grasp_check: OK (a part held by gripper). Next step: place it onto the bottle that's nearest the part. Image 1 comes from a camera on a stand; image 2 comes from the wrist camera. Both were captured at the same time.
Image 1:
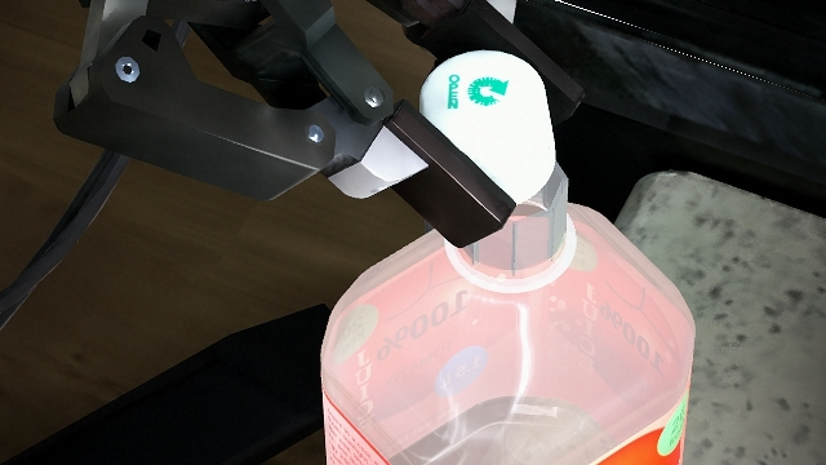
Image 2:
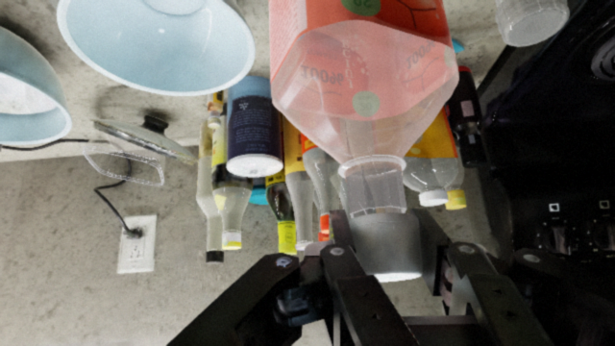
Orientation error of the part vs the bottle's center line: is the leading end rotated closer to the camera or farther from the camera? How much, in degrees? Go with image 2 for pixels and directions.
Farther, 4 deg
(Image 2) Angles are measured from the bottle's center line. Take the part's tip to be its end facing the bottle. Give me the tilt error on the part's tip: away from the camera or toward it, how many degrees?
Away from the camera, 4°
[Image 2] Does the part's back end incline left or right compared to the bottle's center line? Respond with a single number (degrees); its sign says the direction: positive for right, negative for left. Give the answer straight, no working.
-1
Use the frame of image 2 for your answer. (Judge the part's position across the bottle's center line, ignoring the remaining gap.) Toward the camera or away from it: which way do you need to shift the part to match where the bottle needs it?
Away
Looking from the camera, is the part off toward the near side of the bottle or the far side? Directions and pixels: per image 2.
Near side
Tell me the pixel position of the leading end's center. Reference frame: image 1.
(487, 159)
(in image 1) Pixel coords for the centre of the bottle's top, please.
(511, 181)
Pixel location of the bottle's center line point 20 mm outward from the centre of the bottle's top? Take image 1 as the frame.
(513, 127)
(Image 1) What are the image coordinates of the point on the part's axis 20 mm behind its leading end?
(483, 104)
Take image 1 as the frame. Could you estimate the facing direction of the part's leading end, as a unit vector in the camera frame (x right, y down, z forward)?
[0.07, 0.63, 0.78]
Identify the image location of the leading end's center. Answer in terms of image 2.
(380, 222)
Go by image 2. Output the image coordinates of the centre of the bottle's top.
(377, 213)
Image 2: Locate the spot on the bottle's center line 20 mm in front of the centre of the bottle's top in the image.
(383, 257)
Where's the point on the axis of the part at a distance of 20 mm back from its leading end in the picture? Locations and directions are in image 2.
(385, 269)
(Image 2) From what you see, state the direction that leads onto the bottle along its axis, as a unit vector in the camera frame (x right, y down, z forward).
[-0.06, -0.94, 0.34]
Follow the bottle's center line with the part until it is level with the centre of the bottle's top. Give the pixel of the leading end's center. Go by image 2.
(378, 210)
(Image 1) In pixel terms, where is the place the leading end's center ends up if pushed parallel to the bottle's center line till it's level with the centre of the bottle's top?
(487, 174)
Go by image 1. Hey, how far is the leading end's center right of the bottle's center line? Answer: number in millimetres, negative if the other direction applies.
-6
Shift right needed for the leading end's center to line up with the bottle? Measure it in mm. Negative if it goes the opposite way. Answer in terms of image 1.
+6
